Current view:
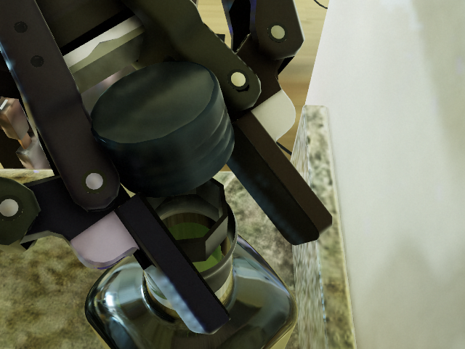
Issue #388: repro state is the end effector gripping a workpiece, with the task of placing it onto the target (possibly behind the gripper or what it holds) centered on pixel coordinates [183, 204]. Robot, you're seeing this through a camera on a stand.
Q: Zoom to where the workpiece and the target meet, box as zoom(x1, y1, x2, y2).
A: zoom(50, 70, 320, 340)
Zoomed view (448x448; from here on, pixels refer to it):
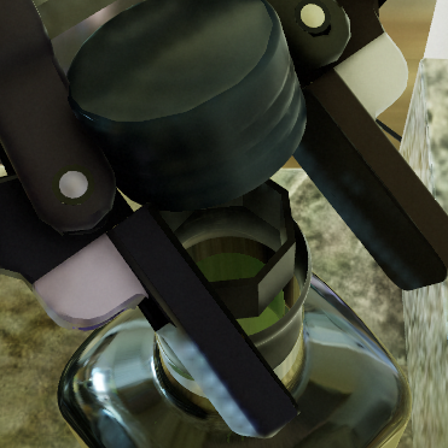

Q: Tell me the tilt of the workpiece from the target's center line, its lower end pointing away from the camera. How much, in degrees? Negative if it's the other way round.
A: -15.4

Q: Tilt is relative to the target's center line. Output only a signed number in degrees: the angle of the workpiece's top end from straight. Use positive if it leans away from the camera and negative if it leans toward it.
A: 15.4

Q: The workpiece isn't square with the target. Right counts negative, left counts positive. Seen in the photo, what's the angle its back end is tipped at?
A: 13.9°

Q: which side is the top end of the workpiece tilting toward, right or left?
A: left

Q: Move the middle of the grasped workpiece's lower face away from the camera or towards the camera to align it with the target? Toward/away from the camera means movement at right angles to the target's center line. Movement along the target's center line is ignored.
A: towards
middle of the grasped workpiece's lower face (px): (207, 135)
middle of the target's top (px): (221, 223)
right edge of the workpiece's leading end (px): (307, 107)

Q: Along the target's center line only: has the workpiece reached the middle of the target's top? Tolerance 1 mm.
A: no
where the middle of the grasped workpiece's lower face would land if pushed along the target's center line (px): (213, 207)
